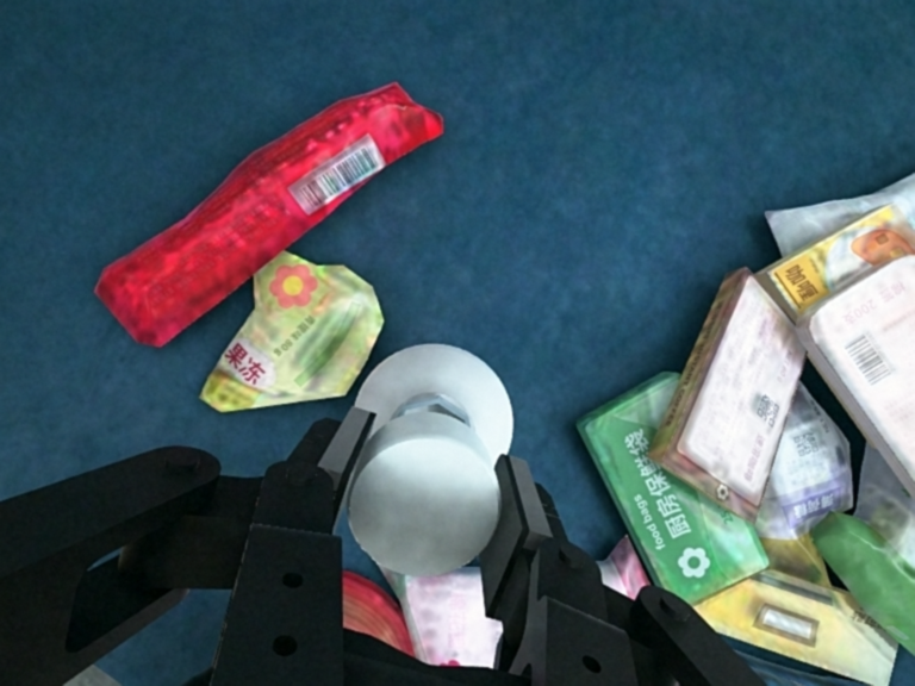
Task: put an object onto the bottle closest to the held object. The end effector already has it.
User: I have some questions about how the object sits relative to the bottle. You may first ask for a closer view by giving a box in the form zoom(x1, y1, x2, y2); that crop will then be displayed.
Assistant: zoom(270, 340, 530, 600)
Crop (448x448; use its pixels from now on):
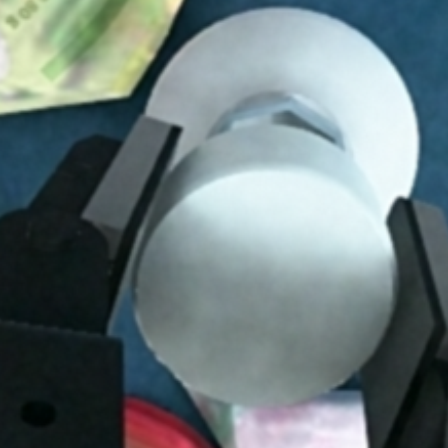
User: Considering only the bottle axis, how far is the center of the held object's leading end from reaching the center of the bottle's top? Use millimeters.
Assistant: Unclear from nearly end-on: roughly 24 to 41 mm. A look from the side would settle it.
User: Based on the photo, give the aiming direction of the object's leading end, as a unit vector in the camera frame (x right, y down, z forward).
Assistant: [-0.05, -0.16, 0.98]
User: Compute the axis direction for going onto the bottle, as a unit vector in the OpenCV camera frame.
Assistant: [-0.03, 0.02, 1.00]
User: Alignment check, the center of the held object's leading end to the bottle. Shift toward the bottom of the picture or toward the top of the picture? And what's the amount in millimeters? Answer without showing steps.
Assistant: up, 3 mm
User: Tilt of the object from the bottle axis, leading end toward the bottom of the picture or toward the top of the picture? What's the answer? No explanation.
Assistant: up
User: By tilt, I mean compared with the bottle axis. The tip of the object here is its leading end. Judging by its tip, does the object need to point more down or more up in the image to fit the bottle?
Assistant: down
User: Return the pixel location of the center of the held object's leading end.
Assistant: [266, 236]
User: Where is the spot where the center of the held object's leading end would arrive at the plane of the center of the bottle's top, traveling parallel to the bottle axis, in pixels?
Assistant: [272, 196]
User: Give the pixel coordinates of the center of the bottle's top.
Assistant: [275, 181]
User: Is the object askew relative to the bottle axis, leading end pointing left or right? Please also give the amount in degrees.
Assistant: left, 1°
